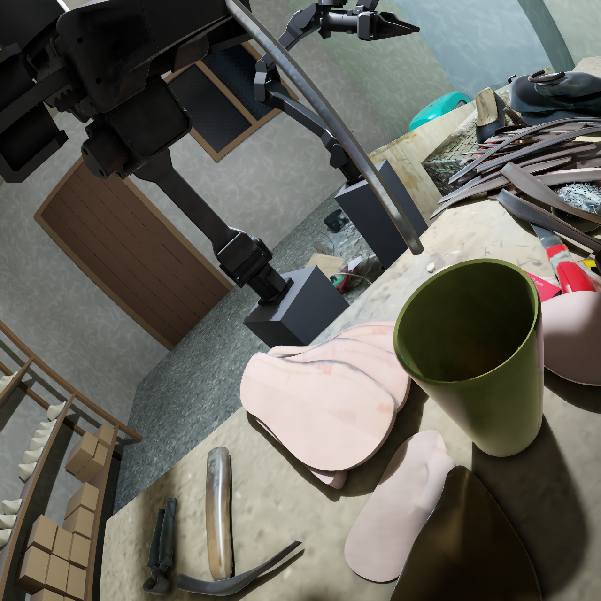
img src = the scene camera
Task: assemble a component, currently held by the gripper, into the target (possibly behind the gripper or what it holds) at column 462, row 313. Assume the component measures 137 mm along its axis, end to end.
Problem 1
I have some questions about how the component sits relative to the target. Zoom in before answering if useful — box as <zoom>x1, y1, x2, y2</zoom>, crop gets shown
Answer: <zoom>300, 150, 560, 410</zoom>
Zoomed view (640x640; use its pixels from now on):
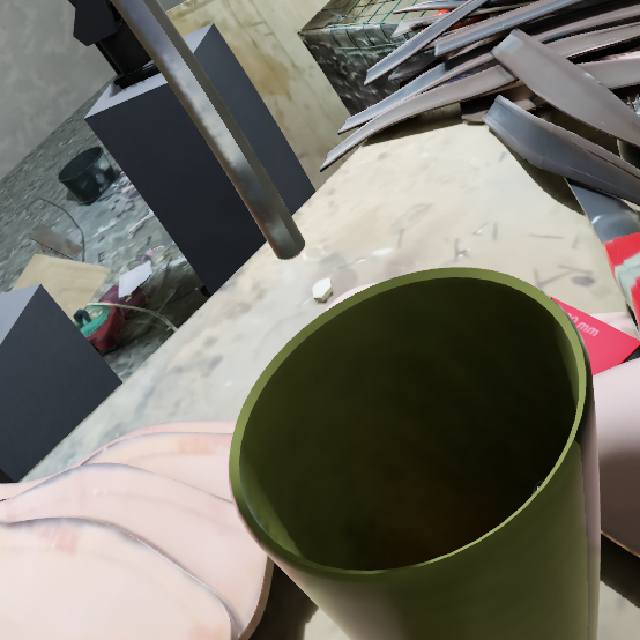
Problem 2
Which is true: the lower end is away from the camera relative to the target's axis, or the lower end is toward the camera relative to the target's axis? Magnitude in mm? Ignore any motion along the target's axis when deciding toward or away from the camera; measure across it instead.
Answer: 18.0 mm away
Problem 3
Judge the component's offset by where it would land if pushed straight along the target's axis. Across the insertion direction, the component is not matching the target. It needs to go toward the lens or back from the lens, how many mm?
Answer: Toward the lens, 18.0 mm.
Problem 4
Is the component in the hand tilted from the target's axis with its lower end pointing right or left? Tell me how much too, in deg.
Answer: 1 degree left
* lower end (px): (292, 252)
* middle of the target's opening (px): (398, 402)
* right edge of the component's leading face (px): (307, 243)
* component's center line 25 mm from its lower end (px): (228, 142)
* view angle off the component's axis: 59 degrees
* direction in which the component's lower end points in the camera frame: [0.60, 0.67, 0.44]
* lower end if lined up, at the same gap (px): (342, 289)
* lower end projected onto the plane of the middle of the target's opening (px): (351, 357)
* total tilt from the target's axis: 1 degree
